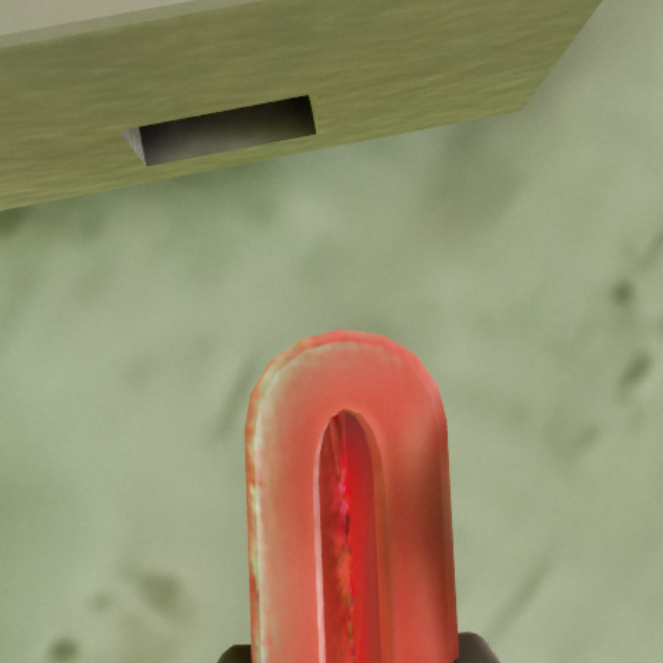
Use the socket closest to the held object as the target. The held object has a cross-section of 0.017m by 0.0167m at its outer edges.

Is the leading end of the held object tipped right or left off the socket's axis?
Right
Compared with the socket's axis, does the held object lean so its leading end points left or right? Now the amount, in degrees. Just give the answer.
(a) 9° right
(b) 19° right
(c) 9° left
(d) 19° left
a
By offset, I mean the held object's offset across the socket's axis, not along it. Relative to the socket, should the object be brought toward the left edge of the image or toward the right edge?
It should be brought toward the left edge.
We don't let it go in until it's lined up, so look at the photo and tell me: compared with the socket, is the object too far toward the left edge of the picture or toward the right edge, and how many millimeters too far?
Toward the right edge, 6.9 mm
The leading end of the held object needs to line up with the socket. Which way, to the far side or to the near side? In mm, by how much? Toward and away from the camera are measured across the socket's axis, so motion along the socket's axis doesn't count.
6.0 mm to the far side
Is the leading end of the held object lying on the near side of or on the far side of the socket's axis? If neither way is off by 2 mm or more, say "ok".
Near side
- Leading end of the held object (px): [340, 332]
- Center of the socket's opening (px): [225, 132]
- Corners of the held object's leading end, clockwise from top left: [283, 332], [400, 327], [389, 333], [289, 338]
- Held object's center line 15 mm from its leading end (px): [347, 501]
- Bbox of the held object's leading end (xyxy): [283, 327, 400, 338]
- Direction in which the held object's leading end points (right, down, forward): [-0.05, -0.99, 0.12]
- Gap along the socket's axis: 21.5 mm
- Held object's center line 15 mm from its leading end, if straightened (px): [374, 498]
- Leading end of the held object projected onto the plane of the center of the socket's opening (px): [294, 105]
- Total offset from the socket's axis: 9.1 mm
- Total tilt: 9°
